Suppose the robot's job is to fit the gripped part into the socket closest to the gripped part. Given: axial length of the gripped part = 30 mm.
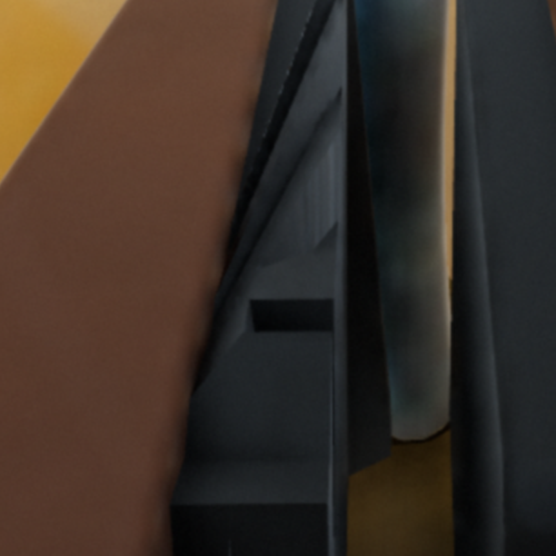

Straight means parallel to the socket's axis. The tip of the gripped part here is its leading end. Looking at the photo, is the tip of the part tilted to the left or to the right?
To the left.

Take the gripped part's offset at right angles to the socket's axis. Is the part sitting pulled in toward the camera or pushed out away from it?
Pulled in toward the camera, 3 mm.

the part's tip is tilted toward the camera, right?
no

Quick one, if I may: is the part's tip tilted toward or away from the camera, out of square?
Away

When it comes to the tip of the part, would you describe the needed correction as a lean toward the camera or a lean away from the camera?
Toward
